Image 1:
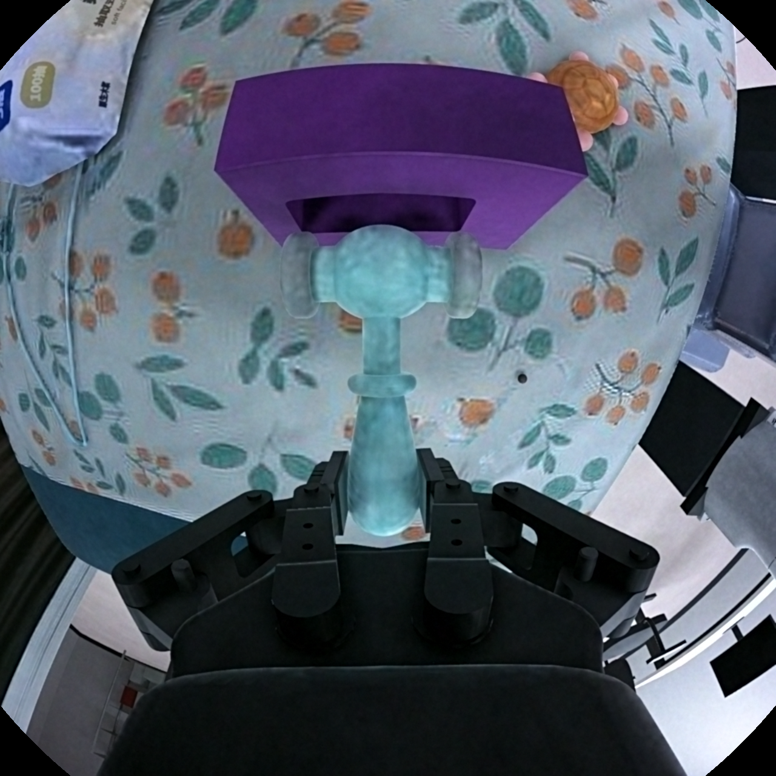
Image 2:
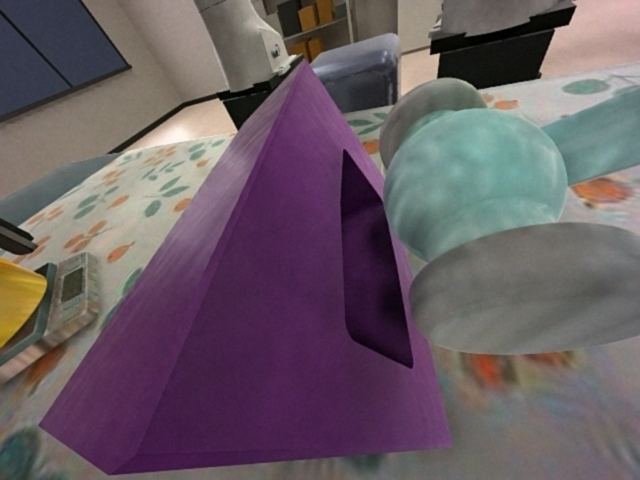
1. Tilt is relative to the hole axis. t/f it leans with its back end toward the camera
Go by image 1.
false

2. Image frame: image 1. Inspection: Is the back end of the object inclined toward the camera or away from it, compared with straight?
The back end is inclined 5° away from the camera.

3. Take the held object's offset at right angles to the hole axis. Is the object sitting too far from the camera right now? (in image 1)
No
